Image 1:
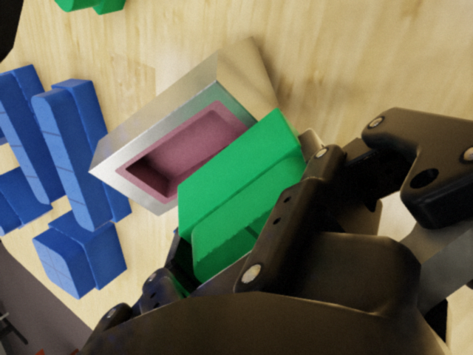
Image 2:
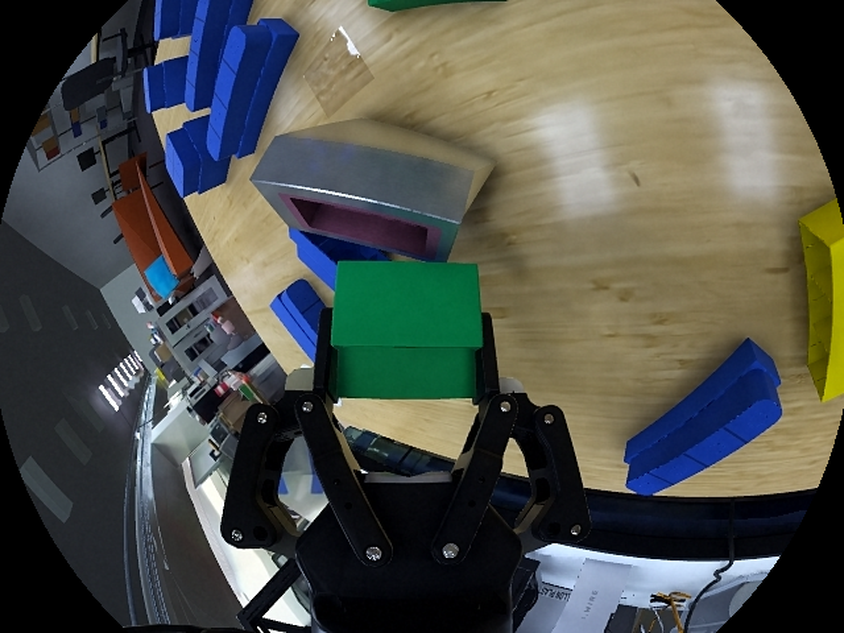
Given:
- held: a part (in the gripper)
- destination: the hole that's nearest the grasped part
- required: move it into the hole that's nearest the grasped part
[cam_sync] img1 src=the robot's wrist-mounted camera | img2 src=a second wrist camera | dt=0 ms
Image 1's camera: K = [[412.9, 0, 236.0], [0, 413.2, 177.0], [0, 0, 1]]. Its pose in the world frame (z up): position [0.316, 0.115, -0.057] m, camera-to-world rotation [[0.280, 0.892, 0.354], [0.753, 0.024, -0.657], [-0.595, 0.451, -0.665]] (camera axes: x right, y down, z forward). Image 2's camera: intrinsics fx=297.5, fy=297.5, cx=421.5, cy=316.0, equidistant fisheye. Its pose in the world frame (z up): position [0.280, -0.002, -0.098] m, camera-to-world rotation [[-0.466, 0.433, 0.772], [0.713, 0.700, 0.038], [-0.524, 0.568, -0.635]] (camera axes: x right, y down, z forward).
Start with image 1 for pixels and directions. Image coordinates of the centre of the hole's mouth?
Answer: [187, 158]

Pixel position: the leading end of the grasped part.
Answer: [244, 168]

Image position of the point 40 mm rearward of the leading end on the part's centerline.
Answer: [259, 217]

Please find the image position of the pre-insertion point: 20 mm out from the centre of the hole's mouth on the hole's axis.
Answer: [184, 187]

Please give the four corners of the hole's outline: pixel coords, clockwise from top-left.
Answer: [124, 169], [212, 108], [254, 147], [167, 198]

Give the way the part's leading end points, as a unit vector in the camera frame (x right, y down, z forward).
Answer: [-0.13, -0.52, 0.84]

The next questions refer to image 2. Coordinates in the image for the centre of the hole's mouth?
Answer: [359, 226]

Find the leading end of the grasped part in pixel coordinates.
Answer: [407, 275]

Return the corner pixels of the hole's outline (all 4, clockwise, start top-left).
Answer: [288, 197], [428, 228], [424, 255], [309, 227]

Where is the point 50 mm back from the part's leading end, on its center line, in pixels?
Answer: [406, 380]

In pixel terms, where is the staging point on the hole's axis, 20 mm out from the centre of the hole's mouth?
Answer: [344, 265]

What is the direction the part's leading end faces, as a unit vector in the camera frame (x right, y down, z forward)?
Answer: [-0.01, -0.96, 0.27]

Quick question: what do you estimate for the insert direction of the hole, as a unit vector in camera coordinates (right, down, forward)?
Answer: [0.27, -0.95, 0.16]

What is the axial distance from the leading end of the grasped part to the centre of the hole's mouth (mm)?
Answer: 12.7 mm

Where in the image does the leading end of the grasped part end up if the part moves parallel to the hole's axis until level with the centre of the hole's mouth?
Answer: [414, 252]

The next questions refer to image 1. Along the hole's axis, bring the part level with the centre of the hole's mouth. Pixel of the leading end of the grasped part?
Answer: [244, 150]

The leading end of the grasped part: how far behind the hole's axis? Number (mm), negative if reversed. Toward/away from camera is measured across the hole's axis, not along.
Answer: -7.6

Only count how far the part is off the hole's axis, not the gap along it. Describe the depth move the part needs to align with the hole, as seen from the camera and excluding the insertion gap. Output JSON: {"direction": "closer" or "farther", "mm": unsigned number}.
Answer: {"direction": "farther", "mm": 7.6}

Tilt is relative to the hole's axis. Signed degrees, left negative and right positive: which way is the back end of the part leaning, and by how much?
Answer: +6.5°

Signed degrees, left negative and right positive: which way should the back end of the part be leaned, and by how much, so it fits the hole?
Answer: -6.5°

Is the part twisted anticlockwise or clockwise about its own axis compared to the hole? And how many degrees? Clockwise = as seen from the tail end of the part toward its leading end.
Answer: clockwise, 1.4°

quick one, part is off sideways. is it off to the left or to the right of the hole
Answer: to the right

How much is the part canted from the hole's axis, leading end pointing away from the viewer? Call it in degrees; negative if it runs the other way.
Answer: 16.0

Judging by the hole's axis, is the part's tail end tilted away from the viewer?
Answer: no
